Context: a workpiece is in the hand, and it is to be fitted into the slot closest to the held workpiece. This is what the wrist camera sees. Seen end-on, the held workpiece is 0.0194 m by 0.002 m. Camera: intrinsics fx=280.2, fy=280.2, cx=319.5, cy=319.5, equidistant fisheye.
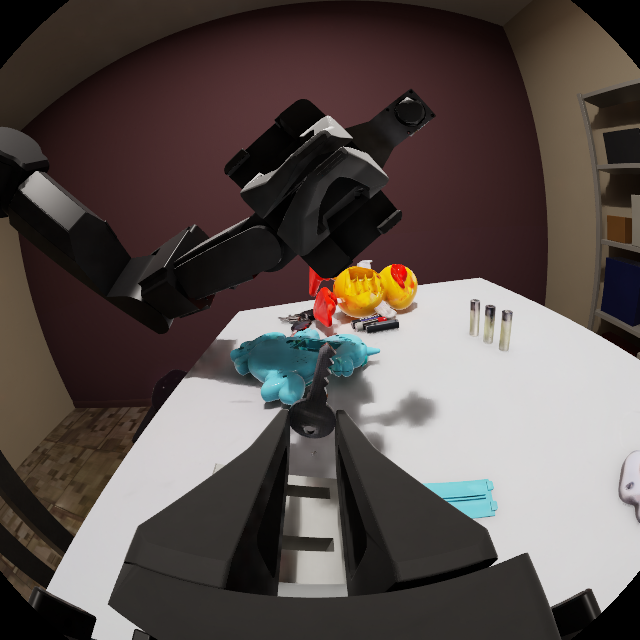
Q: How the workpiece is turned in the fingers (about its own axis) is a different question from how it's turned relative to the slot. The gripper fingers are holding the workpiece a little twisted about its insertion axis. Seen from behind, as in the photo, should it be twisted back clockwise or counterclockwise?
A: Counterclockwise

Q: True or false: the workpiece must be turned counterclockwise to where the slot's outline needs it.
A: True

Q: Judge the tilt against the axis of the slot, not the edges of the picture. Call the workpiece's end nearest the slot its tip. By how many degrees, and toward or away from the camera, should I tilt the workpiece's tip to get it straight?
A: 4 degrees, away from the camera.

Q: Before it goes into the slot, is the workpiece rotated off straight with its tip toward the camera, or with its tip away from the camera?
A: It's rotated with its tip toward the camera.

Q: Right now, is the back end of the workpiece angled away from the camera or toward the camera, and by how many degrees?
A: Away from the camera, 4 degrees

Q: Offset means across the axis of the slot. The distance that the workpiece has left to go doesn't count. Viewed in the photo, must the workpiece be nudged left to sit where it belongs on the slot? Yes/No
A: No
